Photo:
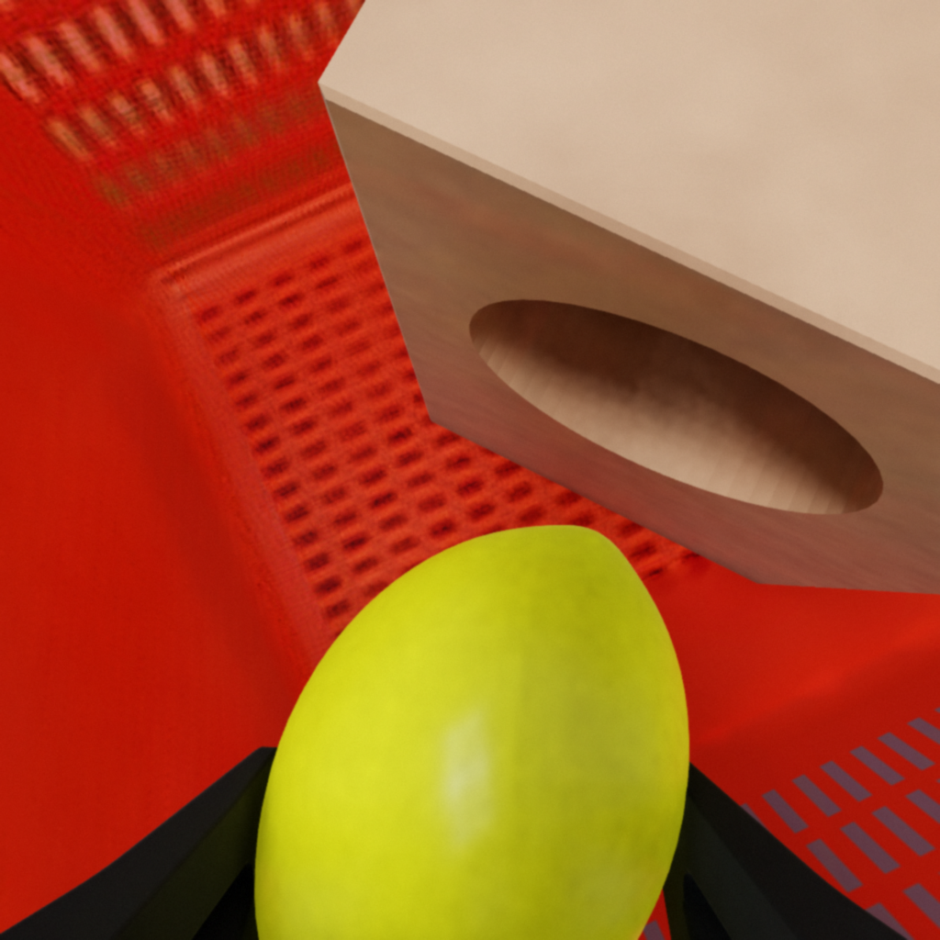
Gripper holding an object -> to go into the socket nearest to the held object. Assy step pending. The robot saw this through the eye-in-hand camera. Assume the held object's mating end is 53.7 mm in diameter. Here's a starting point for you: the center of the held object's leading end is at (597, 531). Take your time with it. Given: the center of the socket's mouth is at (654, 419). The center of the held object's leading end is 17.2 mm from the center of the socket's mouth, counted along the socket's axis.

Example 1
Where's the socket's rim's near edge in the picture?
(693, 340)
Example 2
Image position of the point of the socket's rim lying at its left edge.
(470, 338)
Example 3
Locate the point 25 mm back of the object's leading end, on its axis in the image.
(518, 690)
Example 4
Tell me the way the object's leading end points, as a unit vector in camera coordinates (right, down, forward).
[0.45, -0.89, 0.02]
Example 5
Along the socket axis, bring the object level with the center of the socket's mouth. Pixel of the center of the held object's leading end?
(648, 424)
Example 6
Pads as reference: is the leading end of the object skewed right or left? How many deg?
26 deg right
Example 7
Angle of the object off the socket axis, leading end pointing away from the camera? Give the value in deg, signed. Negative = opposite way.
-6
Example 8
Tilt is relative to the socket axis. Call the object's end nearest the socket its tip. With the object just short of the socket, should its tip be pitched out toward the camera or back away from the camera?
Back away from the camera
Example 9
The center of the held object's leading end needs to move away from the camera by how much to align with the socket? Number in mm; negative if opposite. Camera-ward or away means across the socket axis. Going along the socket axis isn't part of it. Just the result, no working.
-3.7
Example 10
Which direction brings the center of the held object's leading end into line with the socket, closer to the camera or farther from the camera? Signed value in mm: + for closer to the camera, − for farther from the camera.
+3.7
